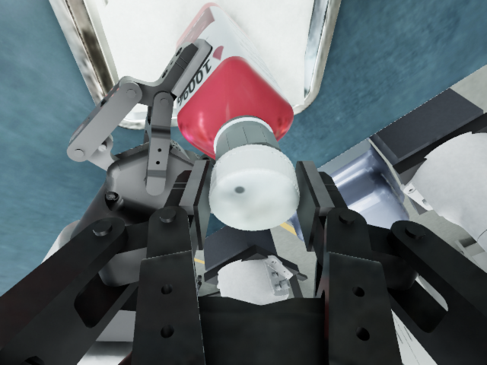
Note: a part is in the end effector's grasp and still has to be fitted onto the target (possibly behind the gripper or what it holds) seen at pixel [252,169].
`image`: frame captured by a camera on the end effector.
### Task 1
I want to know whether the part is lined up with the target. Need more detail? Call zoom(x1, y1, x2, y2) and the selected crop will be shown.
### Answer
zoom(180, 110, 330, 260)
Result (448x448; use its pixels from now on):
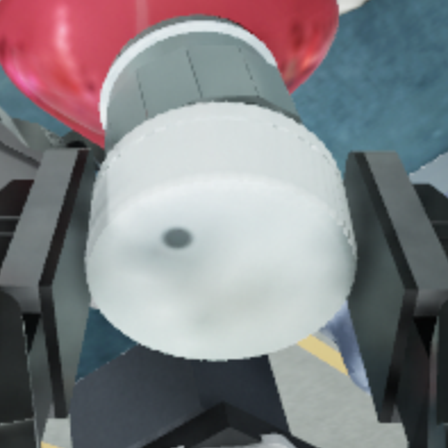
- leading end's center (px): [217, 202]
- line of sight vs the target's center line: 45.6 deg
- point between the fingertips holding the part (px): [219, 218]
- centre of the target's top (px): [214, 177]
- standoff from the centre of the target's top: 6.0 mm
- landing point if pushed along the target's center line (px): [210, 178]
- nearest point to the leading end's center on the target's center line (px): [221, 202]
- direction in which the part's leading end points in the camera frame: [0.00, -0.68, 0.73]
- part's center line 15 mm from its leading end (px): [220, 269]

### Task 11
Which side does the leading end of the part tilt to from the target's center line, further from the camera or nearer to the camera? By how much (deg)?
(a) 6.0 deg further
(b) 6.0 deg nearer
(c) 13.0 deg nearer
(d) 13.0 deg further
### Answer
a

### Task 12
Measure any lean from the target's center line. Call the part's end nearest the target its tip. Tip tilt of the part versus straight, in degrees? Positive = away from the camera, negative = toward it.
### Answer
+6.0°

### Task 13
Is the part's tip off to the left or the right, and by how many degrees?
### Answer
The right, 8.9°

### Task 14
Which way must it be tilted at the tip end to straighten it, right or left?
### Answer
left
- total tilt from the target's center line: 10.8 deg
